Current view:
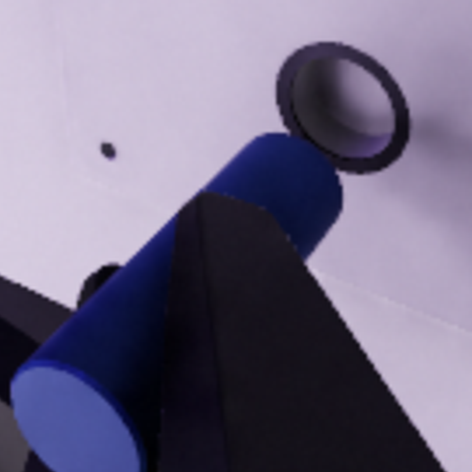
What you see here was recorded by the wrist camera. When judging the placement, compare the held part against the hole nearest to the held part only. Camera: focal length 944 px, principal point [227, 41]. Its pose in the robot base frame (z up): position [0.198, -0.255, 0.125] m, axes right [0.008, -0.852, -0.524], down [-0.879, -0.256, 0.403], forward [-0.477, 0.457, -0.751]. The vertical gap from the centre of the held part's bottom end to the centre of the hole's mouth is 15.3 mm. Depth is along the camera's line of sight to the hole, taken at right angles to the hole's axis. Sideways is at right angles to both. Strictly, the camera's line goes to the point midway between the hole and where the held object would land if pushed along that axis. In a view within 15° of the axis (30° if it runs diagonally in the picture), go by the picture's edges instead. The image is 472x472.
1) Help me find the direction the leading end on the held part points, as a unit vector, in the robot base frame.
[-0.05, 0.05, -1.00]
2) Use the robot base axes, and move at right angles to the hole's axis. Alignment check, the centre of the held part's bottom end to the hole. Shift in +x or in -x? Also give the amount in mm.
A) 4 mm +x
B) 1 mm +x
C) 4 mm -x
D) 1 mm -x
A
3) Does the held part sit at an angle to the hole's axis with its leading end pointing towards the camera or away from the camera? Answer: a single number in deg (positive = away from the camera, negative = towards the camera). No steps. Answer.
+4.0
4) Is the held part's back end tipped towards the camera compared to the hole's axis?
yes
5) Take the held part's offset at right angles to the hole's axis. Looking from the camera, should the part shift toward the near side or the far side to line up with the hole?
Near side
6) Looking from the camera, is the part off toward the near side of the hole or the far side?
Far side
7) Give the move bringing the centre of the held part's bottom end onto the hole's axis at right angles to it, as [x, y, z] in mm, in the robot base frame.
[3.7, 0.0, 0.0]
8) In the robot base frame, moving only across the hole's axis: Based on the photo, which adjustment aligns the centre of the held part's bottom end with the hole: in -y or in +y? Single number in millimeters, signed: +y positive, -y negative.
0
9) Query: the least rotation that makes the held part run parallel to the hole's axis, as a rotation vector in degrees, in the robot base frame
[-3, -3, 0]
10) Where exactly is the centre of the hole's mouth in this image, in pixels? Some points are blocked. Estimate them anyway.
[340, 109]
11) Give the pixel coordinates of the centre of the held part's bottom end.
[290, 183]
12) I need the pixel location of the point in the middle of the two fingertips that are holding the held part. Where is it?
[173, 247]
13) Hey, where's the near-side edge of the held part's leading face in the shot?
[322, 149]
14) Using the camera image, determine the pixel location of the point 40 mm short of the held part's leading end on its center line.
[126, 371]
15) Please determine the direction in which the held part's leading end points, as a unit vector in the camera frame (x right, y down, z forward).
[0.48, -0.37, 0.80]
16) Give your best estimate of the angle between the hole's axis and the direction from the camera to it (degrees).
39.0 deg
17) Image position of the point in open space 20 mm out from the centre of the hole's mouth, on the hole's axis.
[274, 178]
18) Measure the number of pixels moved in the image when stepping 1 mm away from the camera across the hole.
5.2
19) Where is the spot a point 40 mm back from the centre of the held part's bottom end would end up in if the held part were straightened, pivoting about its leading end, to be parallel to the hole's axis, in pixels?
[111, 377]
